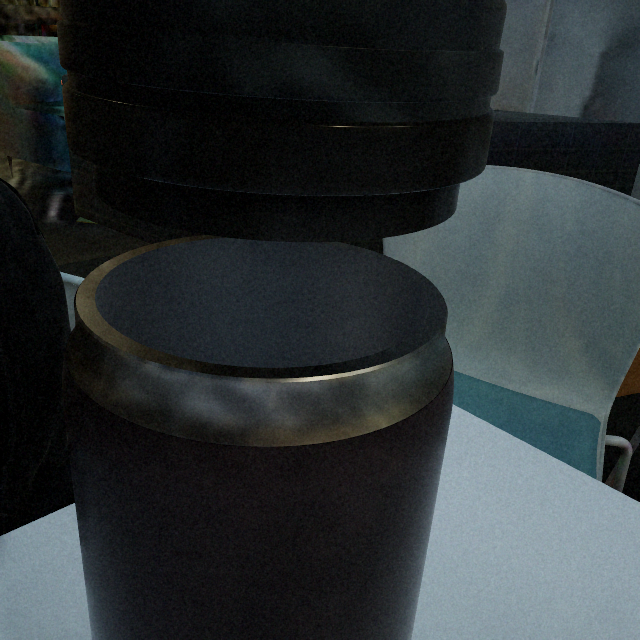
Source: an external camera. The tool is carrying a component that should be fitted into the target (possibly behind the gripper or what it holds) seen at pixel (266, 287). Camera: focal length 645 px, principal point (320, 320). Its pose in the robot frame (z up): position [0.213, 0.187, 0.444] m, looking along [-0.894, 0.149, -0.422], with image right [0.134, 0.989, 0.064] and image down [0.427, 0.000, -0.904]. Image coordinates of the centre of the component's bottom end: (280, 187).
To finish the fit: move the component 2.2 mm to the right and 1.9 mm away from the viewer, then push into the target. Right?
Not yet. That move goes the wrong way. Move the component 2.2 mm to the left and 1.9 mm away from the viewer. Then slide it straight in.
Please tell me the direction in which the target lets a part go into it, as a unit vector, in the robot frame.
[0.00, 0.00, -1.00]
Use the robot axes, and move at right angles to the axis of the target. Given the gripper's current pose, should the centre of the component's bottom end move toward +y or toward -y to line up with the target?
-y
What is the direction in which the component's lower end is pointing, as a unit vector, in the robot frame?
[0.00, 0.00, -1.00]
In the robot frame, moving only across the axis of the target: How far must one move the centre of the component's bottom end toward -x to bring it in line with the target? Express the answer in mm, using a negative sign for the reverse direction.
2.1
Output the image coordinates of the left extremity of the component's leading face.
(101, 178)
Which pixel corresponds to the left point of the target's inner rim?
(98, 281)
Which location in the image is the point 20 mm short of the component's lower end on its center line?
(284, 80)
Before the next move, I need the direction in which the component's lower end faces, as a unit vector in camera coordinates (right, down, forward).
[-0.06, 0.91, 0.42]
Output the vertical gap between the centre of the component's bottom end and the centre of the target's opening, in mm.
22.5
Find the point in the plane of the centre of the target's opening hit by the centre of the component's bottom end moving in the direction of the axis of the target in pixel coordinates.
(276, 291)
